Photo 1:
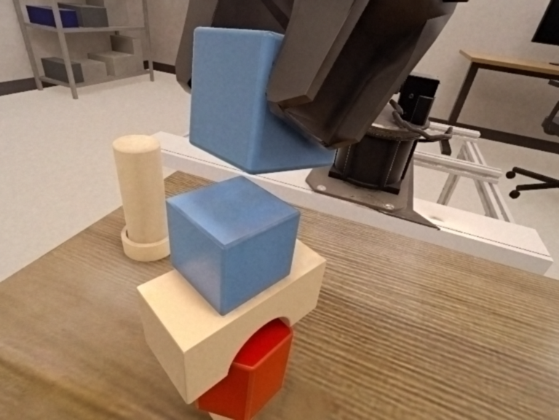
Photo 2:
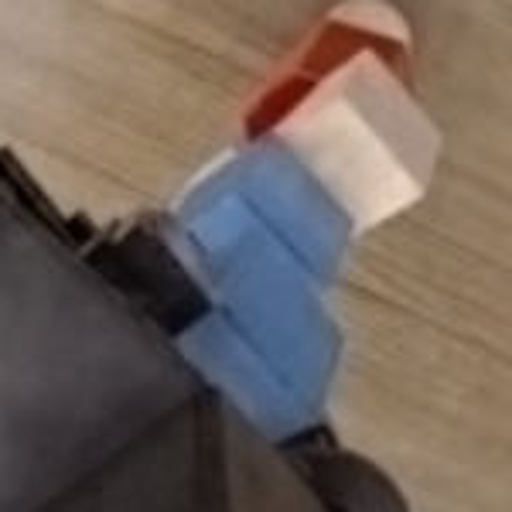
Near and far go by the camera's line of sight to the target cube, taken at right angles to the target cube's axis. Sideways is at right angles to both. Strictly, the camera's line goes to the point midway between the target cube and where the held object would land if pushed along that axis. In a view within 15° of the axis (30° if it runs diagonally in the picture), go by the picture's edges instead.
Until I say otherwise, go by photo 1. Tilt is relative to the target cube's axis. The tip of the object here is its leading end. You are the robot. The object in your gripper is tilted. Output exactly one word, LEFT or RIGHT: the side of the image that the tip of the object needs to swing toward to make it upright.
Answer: RIGHT
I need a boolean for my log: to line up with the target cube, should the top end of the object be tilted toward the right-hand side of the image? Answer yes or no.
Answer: no
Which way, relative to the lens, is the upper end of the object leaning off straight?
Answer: Away from the lens
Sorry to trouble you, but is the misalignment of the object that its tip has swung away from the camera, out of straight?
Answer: No
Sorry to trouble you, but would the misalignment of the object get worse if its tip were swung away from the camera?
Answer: No
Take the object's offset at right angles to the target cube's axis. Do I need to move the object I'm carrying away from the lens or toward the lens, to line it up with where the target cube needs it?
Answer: I need to move it toward the lens.
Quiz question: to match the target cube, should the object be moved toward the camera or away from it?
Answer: Toward it
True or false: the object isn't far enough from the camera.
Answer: False
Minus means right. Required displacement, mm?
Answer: 7.1 mm
